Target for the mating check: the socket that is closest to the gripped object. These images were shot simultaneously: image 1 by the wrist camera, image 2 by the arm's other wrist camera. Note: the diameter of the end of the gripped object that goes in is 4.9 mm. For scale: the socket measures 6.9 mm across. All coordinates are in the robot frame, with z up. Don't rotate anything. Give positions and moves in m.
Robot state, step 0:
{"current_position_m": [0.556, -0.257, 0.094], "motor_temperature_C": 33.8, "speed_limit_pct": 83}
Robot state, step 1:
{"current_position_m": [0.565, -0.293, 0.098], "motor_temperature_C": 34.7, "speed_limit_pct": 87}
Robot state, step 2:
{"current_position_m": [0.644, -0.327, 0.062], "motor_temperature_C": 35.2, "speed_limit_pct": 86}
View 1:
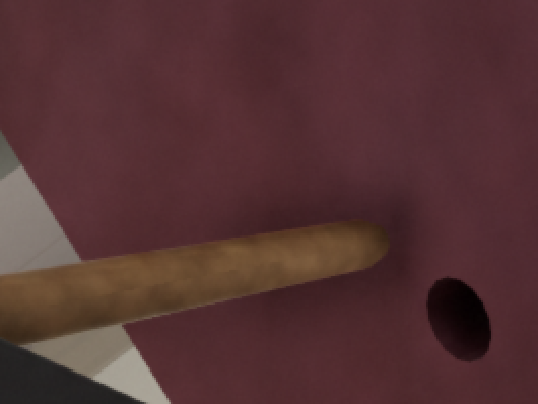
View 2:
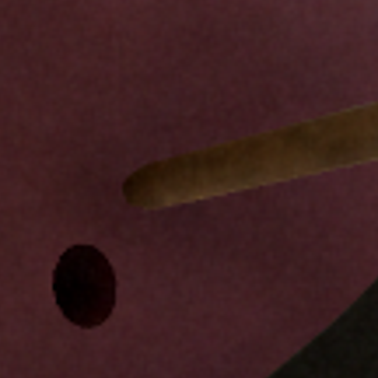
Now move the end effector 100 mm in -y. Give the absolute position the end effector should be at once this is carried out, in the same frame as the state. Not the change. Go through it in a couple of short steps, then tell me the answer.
Now at [0.644, -0.327, 0.062]
Move by [0.000, -0.100, 0.000]
x: 0.644 + 0.000 = 0.644
y: -0.327 - 0.100 = -0.427
z: 0.062 + 0.000 = 0.062
Final answer: [0.644, -0.427, 0.062]
